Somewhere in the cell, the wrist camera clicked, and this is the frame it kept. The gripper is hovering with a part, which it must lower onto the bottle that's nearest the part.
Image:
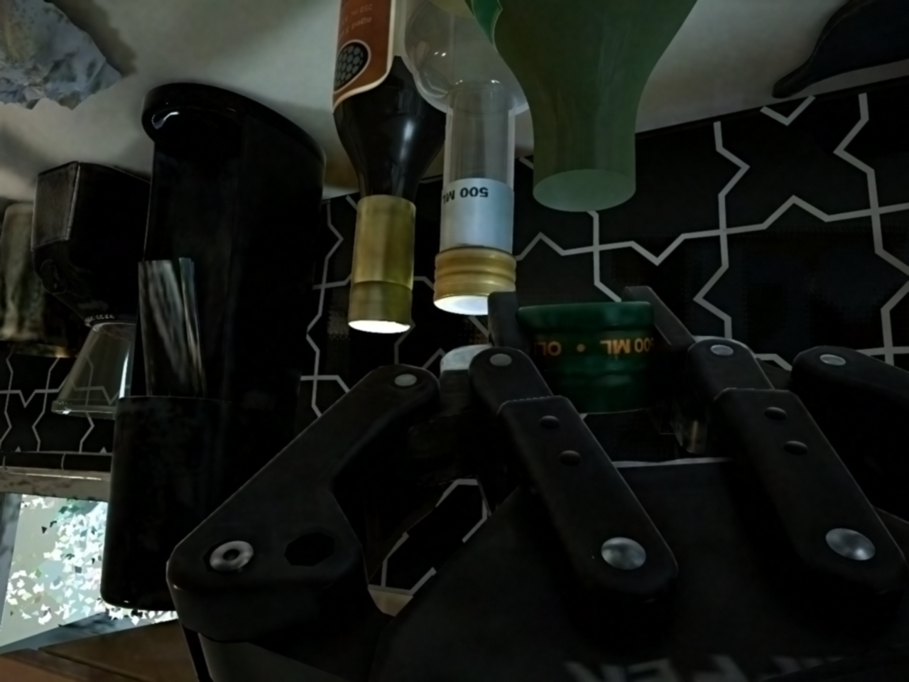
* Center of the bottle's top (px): [583, 192]
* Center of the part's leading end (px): [582, 304]
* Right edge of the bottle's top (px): [636, 189]
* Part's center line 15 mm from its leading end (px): [585, 370]
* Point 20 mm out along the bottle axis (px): [583, 268]
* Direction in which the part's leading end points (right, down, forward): [-0.04, -1.00, -0.02]
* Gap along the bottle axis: 31.2 mm
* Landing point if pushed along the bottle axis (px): [583, 178]
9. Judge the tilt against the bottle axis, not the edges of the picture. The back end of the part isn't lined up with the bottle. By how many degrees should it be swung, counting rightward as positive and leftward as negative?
-2°
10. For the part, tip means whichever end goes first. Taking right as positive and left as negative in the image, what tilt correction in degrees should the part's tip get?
2°
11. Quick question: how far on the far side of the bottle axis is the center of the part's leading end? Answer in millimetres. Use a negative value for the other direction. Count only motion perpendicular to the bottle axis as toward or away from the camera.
-7.7
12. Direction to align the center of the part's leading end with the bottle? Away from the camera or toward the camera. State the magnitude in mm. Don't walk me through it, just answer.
Away, 7.7 mm
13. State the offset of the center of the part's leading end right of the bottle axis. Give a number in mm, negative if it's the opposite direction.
-0.1
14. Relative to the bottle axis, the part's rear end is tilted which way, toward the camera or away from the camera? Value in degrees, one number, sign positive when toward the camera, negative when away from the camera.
-13
